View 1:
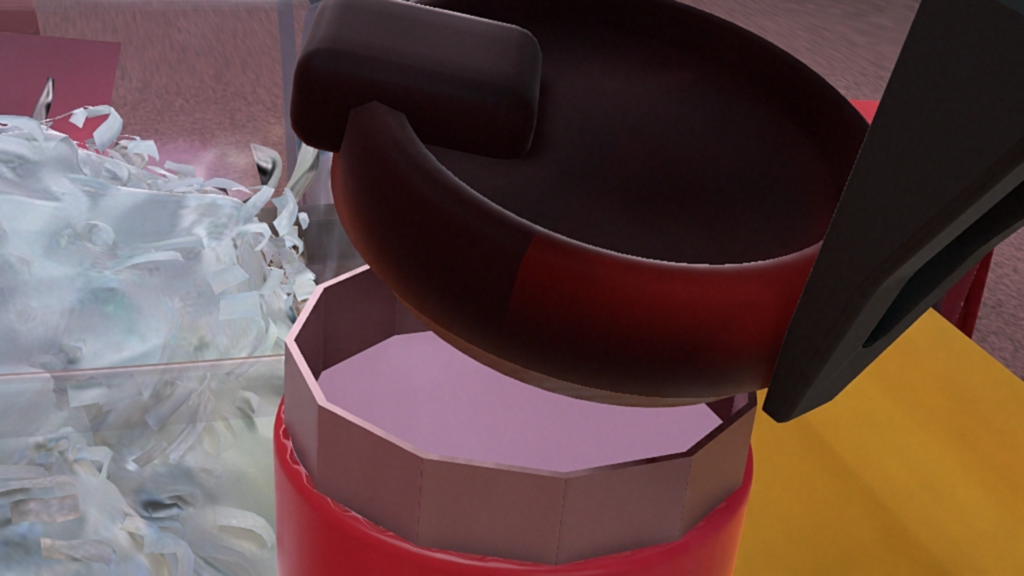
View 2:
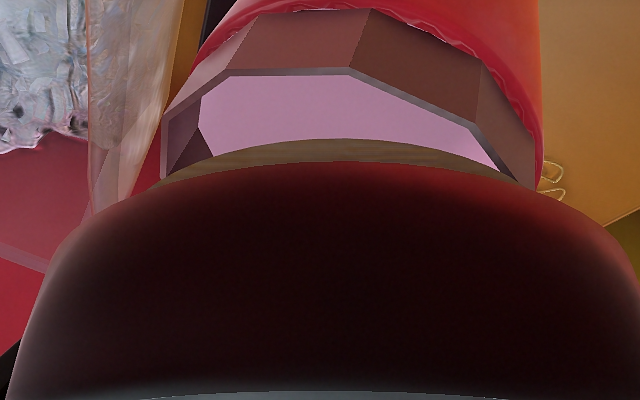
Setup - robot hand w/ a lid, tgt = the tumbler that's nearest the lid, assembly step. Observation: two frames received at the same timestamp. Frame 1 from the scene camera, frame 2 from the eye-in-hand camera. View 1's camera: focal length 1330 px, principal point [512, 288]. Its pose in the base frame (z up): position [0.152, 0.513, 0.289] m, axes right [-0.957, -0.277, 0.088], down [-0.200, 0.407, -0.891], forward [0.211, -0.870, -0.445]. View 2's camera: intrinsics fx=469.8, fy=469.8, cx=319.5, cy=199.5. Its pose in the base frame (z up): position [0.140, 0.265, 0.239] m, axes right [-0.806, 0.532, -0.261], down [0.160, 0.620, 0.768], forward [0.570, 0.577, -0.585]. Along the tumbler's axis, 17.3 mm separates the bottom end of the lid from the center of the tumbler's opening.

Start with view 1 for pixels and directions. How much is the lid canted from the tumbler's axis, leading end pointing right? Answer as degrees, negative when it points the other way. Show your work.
Leading end at [591, 248]
30 mm back along its center line: [639, 89]
If it were straight, that would be at [613, 68]
The difference has a component of 27.0 px right
At about 6.76 px/mm, that's 27.0 / 6.76 = 4.0 mm
Its tail end leans asin(4.0 / 30) = 8° that way, so its leading end points left
Final answer: -8
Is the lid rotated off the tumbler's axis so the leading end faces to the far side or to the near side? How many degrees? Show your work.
If it were straight, the lid would be seen about 66° from end-on
It's seen about 54° from end-on
Its tail end leans 66 - 54 = 12° to the near side, so its leading end points to the far side
Final answer: Far side, 12 degrees
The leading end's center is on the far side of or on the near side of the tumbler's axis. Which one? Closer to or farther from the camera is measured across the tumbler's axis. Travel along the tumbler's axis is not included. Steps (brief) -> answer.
View 1: leading end at [591, 248], tumbler at [525, 343]
View 2: leading end at [334, 278], tumbler at [332, 219]
Let g be the gap along the axis, d the offset away from view 1's camera, and s the offset to the right in view 1
s ≈ 8.8 mm
In view 1 it looks 16.2 mm out along the axis: 0.88 g + 0.48 d - 0.01 s = 16.2
In view 2 it looks 3.3 mm across the axis (right is positive): -0.8 d + 0.6 s = 3.3
Solving: g = 17.2 mm, d = 2.5 mm
Final answer: Far side
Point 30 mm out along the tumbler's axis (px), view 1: [543, 174]
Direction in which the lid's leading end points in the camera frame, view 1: [-0.20, 0.76, 0.62]
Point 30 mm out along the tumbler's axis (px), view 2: [289, 358]
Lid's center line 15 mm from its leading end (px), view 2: [333, 367]
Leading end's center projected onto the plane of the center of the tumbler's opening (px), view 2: [355, 201]
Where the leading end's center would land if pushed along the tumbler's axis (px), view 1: [579, 342]
